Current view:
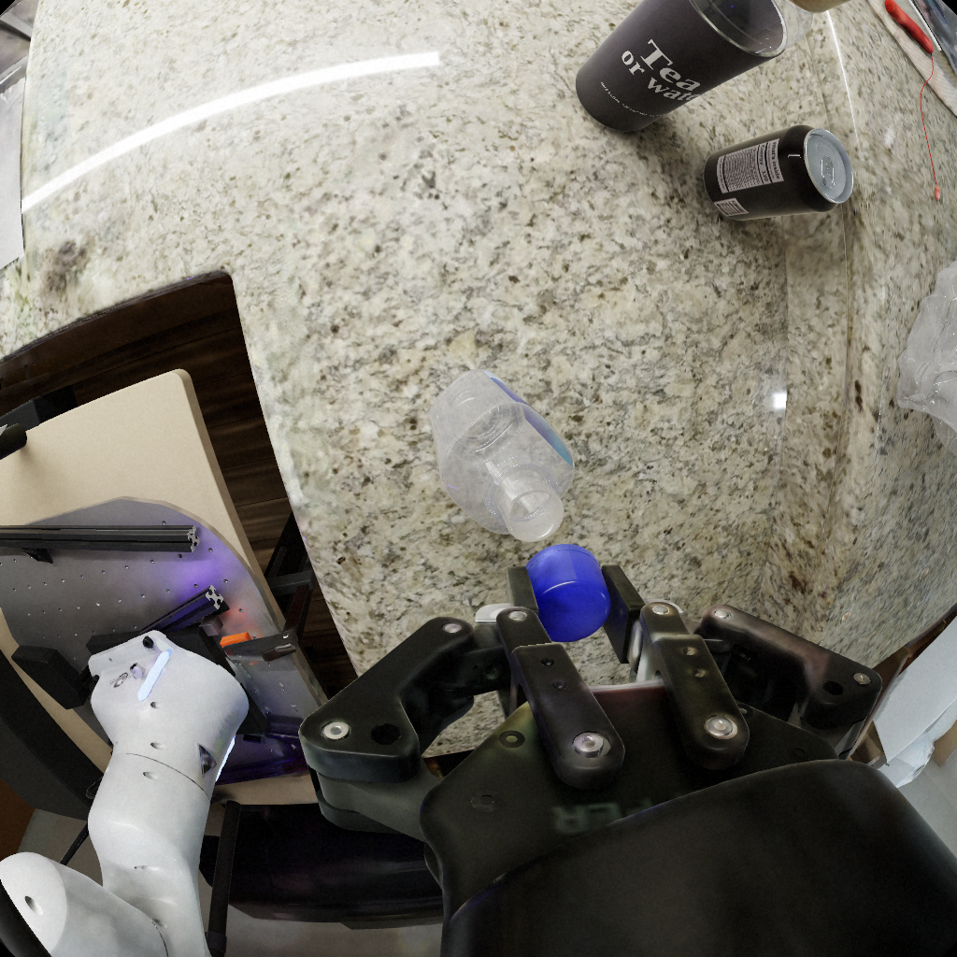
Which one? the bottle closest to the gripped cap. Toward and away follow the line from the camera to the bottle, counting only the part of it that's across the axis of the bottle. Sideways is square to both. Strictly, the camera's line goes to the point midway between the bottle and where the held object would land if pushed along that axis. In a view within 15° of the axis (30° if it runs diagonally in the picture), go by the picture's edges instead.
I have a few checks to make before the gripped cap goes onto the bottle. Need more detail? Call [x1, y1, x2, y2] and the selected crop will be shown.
[440, 430, 640, 630]
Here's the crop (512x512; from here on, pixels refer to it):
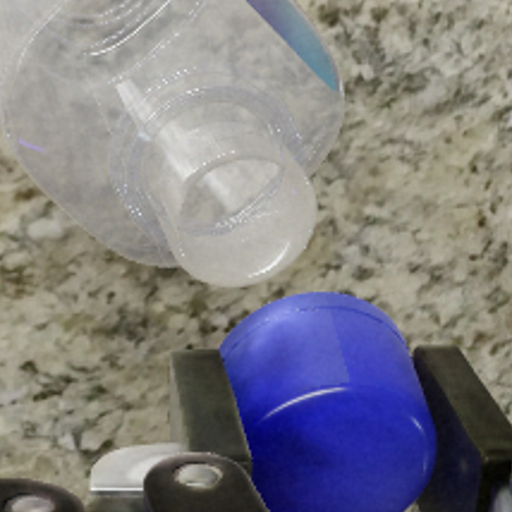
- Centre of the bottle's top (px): [243, 220]
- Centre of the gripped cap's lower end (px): [309, 376]
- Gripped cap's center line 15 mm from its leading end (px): [325, 438]
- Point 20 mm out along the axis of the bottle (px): [278, 280]
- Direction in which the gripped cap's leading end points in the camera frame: [0.00, -0.41, 0.91]
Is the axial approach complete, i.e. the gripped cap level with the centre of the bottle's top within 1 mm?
No
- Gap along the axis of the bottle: 24 mm
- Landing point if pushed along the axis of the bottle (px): [266, 296]
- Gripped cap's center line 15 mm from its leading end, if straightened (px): [341, 434]
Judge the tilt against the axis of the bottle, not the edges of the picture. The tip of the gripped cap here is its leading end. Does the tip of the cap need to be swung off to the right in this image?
No.
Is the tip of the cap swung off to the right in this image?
Yes.
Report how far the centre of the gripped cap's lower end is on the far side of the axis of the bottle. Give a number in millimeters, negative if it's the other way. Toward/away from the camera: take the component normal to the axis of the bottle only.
+15
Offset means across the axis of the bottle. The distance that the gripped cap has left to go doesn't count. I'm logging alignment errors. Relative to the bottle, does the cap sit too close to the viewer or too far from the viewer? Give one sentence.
It sits too far from the viewer.
